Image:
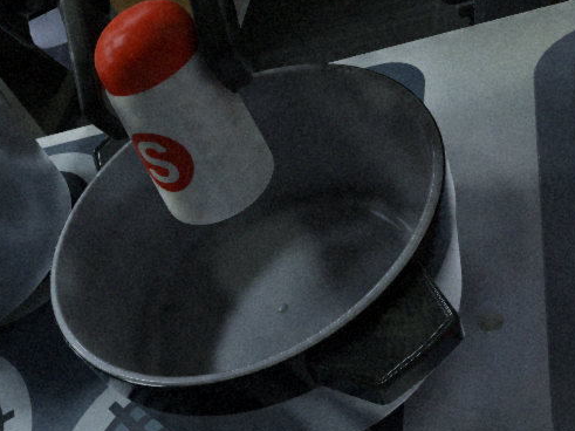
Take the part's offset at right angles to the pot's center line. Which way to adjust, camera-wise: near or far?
Near.
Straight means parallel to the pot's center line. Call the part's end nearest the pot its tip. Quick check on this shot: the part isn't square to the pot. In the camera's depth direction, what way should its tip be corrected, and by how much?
Away from the camera, 4°
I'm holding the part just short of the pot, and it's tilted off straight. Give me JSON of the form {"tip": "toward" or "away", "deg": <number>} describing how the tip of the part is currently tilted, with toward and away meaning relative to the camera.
{"tip": "toward", "deg": 4}
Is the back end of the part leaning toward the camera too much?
No
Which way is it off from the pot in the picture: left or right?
Right
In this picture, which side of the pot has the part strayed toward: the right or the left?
It has strayed toward the right.
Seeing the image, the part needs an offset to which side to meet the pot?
The left
